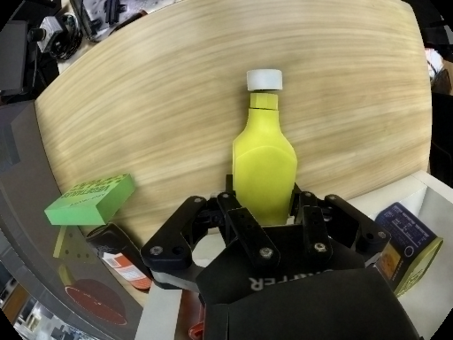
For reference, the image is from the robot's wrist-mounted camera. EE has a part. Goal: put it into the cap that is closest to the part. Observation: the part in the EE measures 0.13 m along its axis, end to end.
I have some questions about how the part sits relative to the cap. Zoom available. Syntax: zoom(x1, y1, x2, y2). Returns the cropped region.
zoom(190, 50, 320, 180)
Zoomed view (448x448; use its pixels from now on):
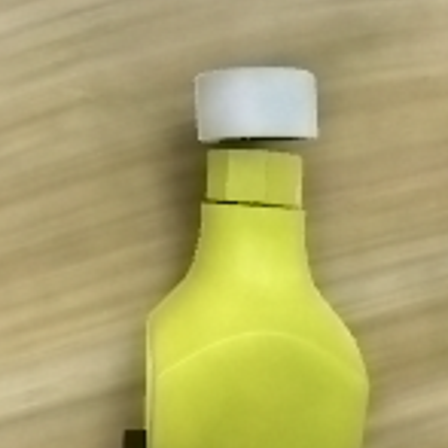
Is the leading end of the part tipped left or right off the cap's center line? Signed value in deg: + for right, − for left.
5
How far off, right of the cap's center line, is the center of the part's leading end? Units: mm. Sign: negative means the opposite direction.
-0.6
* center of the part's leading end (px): (256, 153)
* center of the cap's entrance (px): (258, 138)
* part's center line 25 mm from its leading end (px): (251, 261)
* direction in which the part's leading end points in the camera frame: [0.02, -0.94, -0.34]
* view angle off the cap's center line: 88 degrees
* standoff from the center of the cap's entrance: 3.4 mm
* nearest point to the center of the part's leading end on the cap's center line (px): (259, 153)
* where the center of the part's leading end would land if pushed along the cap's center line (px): (255, 139)
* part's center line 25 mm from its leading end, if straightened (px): (261, 260)
